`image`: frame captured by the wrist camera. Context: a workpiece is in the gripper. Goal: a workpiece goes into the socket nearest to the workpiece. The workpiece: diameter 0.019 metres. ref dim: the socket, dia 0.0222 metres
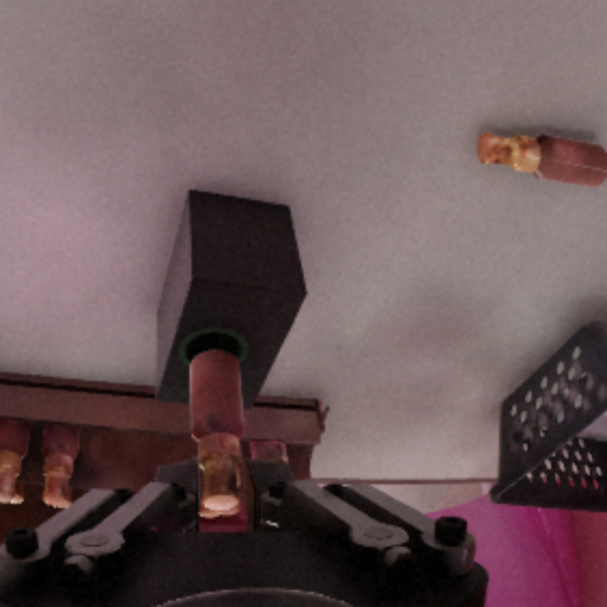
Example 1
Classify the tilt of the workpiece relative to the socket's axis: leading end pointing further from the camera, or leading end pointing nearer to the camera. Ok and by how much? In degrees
nearer, 3°
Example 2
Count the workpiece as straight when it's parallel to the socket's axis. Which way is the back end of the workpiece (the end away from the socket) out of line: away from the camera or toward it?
Away from the camera
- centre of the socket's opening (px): [213, 351]
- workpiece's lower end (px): [214, 362]
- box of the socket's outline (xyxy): [185, 332, 241, 368]
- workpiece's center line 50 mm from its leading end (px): [221, 481]
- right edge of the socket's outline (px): [242, 349]
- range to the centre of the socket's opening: 25.9 cm
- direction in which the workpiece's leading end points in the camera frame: [-0.04, -0.78, 0.62]
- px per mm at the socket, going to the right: 2.6
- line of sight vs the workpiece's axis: 54°
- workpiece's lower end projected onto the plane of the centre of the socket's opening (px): [213, 347]
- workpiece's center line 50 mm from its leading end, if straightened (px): [221, 478]
